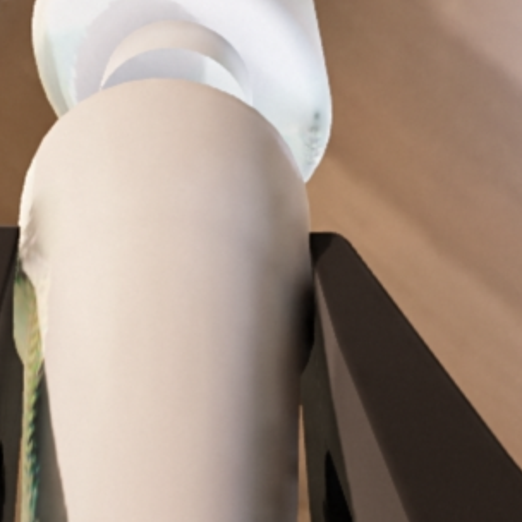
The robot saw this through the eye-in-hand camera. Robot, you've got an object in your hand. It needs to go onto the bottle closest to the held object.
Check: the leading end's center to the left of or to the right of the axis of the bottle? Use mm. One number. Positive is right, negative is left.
0
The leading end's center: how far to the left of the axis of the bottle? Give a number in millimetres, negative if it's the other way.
0
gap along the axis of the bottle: 16 mm
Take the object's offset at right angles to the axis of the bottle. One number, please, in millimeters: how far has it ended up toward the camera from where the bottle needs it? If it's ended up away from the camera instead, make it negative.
+1 mm
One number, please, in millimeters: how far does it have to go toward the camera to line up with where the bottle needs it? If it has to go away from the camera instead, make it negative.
-1 mm
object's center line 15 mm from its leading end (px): [161, 330]
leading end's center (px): [165, 199]
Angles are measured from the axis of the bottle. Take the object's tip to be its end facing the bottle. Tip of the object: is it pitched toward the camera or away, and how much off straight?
Toward, 9°
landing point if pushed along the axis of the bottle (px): [176, 118]
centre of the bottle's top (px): [172, 124]
